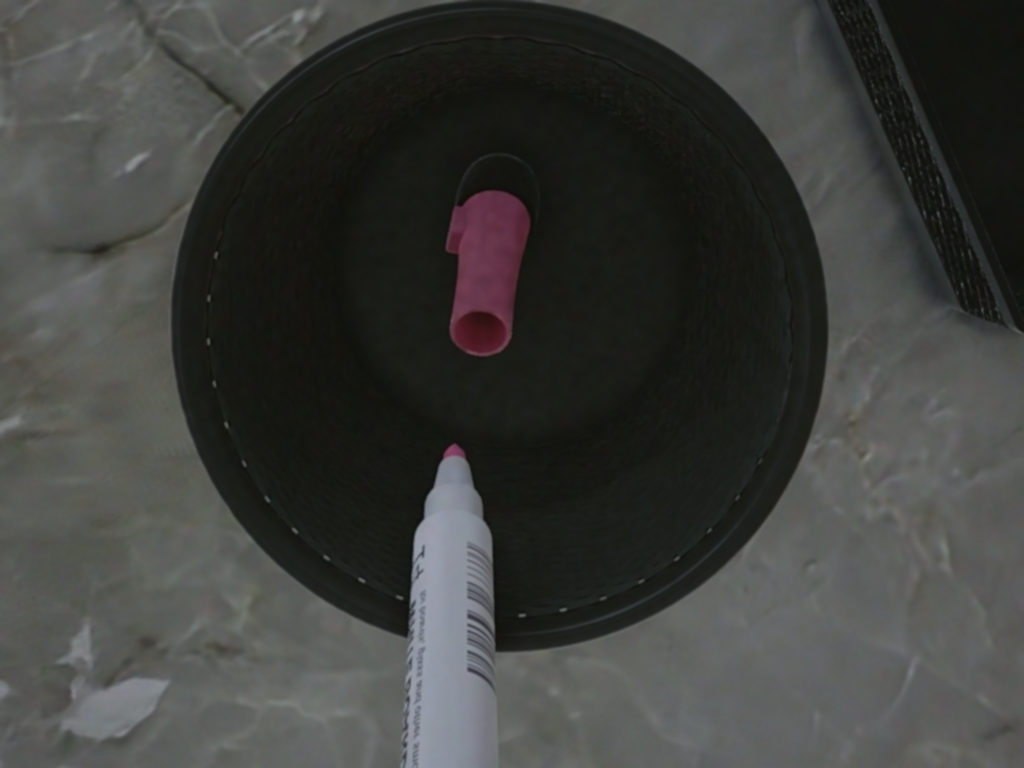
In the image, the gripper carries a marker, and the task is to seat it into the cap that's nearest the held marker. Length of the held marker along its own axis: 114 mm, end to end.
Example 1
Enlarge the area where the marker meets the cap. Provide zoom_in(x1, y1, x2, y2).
zoom_in(310, 230, 710, 630)
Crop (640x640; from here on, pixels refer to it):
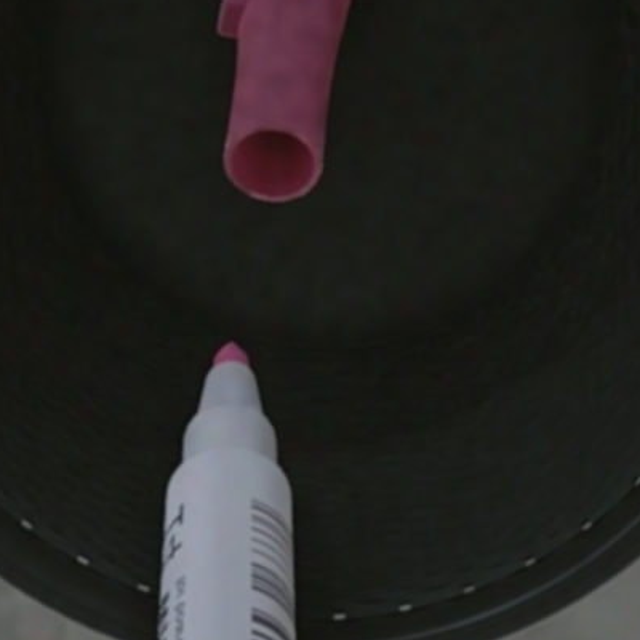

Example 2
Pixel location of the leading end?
[231, 345]

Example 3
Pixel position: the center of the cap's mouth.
[272, 163]

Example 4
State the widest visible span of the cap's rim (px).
85 px

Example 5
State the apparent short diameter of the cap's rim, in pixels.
66 px

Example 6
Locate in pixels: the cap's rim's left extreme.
[230, 158]

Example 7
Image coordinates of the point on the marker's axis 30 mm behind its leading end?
[228, 538]

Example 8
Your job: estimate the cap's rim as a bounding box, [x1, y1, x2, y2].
[230, 130, 314, 196]

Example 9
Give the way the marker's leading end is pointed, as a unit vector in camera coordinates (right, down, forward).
[-0.03, -0.50, 0.87]

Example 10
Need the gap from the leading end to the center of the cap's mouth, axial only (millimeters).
27.5 mm

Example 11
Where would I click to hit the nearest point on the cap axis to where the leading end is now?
[251, 335]

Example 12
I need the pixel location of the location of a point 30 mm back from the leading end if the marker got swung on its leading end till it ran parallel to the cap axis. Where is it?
[198, 584]

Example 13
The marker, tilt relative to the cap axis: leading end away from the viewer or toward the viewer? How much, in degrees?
Away, 11°

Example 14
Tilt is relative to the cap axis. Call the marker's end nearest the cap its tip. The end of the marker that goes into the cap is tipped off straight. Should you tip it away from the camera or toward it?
toward

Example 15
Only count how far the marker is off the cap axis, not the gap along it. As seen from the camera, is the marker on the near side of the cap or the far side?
far

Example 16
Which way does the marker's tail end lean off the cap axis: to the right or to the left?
Right

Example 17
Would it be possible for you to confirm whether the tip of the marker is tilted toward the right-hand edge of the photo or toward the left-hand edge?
It is tilted toward the left-hand edge.

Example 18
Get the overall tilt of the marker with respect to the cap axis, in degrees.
12°
